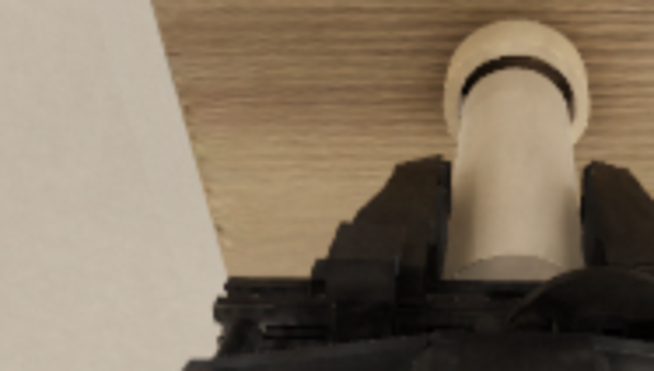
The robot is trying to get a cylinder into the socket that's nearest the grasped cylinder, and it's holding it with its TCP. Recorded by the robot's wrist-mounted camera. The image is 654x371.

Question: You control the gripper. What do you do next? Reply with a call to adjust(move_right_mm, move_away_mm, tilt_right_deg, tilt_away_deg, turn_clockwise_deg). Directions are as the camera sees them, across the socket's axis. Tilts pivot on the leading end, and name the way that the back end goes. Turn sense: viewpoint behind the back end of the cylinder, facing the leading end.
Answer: adjust(0.3, 0.0, 0, 5, 0)
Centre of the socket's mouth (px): [516, 108]
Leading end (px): [515, 117]
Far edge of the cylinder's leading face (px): [514, 164]
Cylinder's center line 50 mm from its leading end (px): [514, 209]
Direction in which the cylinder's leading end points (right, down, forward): [-0.04, -0.47, 0.88]
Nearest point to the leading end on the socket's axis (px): [516, 117]
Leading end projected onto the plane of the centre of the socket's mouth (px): [515, 108]
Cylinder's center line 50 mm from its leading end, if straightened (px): [512, 226]
